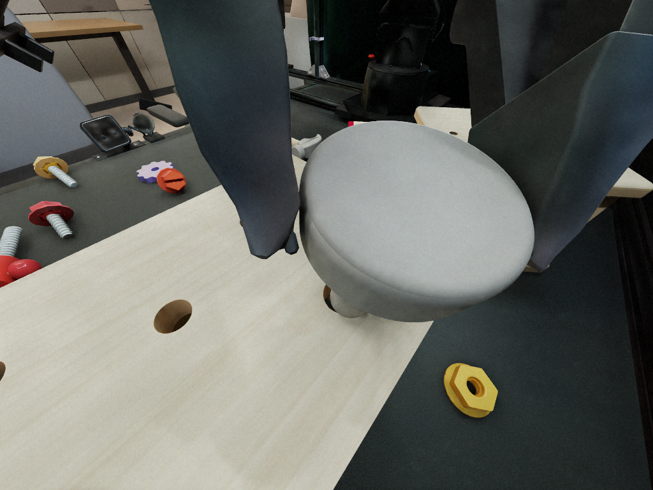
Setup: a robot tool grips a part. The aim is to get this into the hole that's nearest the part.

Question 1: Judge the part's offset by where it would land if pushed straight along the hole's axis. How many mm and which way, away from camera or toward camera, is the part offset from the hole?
2.5 mm toward the camera.
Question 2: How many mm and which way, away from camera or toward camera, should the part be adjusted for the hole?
2.5 mm away from the camera.
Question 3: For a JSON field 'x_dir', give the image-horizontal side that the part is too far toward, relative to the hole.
right
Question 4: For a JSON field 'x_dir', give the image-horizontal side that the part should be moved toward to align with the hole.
left
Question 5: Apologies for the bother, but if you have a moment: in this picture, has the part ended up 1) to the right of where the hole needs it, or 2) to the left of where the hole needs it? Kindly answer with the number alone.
1
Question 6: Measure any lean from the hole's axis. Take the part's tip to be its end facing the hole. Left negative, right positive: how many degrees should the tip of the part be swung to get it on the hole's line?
6°
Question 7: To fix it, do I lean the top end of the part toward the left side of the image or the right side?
Left side
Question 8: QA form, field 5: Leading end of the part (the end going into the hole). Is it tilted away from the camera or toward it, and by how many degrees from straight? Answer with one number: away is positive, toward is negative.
8°
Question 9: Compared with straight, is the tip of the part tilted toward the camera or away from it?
The tip is tilted 8° away from the camera.
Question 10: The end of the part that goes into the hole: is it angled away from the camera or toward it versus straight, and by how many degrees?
Away from the camera, 8°
